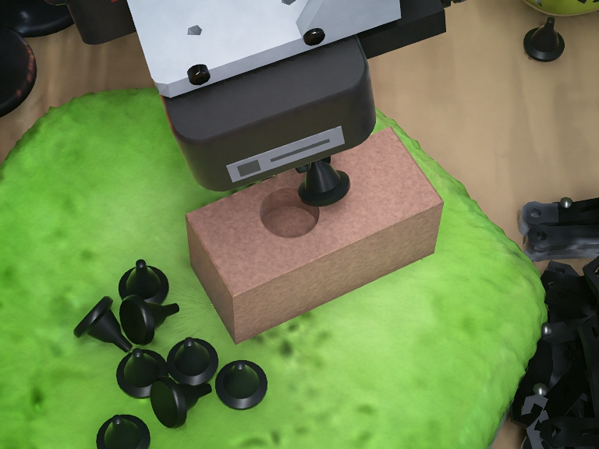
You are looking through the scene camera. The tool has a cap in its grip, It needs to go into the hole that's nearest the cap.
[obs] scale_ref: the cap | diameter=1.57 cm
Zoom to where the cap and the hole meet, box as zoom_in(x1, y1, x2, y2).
zoom_in(210, 100, 430, 320)
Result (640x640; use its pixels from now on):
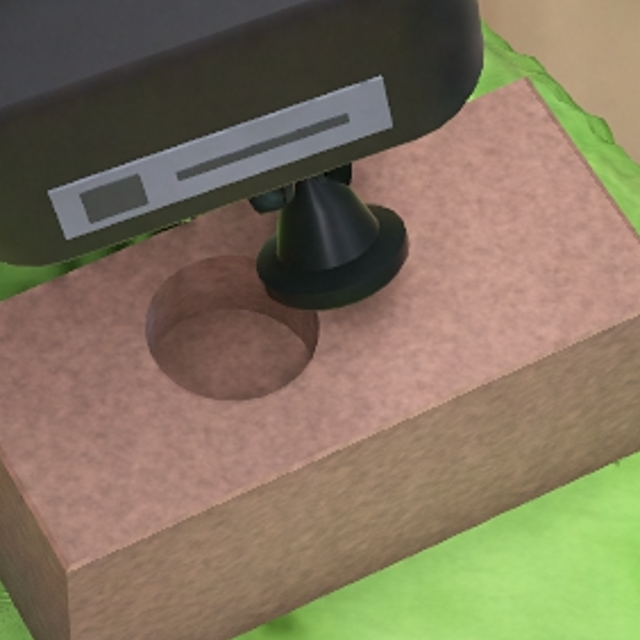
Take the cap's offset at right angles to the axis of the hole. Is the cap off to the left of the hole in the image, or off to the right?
It's off to the right.
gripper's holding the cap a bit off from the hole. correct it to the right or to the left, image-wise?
to the left
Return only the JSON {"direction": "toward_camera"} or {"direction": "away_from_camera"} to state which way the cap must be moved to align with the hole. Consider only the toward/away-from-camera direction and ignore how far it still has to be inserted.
{"direction": "toward_camera"}
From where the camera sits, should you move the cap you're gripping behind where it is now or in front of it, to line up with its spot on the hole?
In front
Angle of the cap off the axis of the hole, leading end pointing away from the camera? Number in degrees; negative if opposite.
-22
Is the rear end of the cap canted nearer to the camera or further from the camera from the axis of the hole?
Further
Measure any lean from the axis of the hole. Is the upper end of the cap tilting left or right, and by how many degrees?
Left, 17 degrees
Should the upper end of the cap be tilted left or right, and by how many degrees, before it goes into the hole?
Right, 17 degrees
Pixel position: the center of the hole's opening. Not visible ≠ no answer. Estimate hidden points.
(232, 327)
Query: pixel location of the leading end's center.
(337, 269)
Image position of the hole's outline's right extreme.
(319, 330)
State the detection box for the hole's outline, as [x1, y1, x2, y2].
[144, 255, 319, 401]
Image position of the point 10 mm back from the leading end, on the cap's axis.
(311, 189)
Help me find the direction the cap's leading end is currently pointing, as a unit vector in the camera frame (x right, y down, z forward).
[0.27, 0.79, 0.55]
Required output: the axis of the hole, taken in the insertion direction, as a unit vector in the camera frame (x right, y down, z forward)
[-0.01, 0.53, 0.85]
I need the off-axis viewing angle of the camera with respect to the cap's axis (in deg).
57 degrees
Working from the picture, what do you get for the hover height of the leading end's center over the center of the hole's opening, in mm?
6.7 mm
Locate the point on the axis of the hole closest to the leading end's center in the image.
(232, 291)
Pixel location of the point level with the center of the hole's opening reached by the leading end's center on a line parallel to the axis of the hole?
(335, 305)
